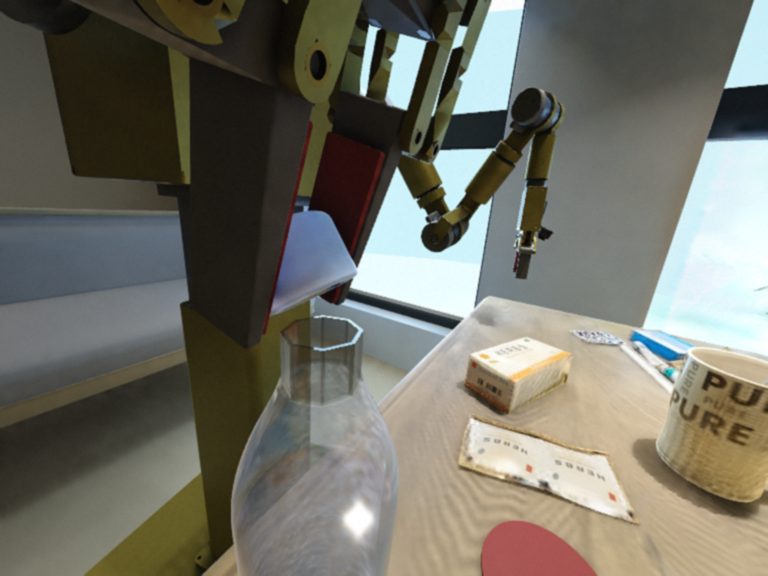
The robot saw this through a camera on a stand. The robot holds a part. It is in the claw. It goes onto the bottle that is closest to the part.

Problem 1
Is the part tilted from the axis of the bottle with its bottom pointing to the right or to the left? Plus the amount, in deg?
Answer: right, 26 deg

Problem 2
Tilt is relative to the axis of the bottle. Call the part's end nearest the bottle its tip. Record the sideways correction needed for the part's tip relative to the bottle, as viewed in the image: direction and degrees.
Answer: Left, 26°

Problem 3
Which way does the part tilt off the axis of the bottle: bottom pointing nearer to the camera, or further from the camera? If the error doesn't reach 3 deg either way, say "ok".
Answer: nearer

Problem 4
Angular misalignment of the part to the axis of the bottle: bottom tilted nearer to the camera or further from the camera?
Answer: nearer

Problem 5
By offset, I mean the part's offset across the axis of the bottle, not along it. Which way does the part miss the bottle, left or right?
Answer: left

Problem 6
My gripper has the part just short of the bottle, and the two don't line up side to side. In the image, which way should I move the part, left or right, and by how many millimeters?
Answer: Right, 2.8 mm

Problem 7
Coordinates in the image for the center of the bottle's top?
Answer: (322, 330)

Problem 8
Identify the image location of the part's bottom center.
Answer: (314, 296)

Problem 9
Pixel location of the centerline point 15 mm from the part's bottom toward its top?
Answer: (293, 253)

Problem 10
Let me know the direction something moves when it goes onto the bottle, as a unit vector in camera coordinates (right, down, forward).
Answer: [-0.08, 0.96, 0.27]

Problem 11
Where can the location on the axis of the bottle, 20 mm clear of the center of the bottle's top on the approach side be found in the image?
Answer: (324, 270)

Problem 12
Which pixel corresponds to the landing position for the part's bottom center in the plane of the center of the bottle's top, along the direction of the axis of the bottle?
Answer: (314, 328)

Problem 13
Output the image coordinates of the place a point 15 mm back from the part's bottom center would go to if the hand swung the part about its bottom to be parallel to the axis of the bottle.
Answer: (315, 249)
